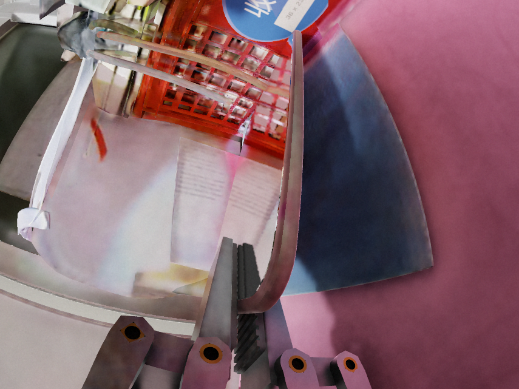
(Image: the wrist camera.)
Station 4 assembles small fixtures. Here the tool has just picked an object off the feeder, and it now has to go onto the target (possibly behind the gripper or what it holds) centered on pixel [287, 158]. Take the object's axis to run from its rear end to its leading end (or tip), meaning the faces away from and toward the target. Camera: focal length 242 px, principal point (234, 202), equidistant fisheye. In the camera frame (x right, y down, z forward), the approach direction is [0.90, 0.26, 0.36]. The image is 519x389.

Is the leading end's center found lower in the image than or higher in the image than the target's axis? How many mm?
7.6 mm lower
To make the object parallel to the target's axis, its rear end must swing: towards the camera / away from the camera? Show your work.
Leading end at (260, 159)
10 mm back along its center line: (245, 154)
If it were straight, that would be at (246, 154)
The difference has a component of 1.3 px away from the camera
At about 0.55 px/mm, that's 1.3 / 0.55 = 2.4 mm
Its rear end leans asin(2.4 / 10) = 14° that way, so its leading end points towards the camera
So: Towards
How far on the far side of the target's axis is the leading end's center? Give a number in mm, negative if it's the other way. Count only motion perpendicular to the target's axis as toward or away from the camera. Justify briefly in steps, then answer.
Leading end at (260, 159), target at (287, 158)
Gap along the axis ≈ 23.4 mm
Pushed straight on, it lands at (289, 171)
Its miss has a component of 5.8 px towards the camera
Scale that way ≈ 0.72 px/mm
Offset = 5.8 / 0.72 = 8.1 mm
So: -8.1
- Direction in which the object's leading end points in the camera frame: [0.94, 0.30, 0.14]
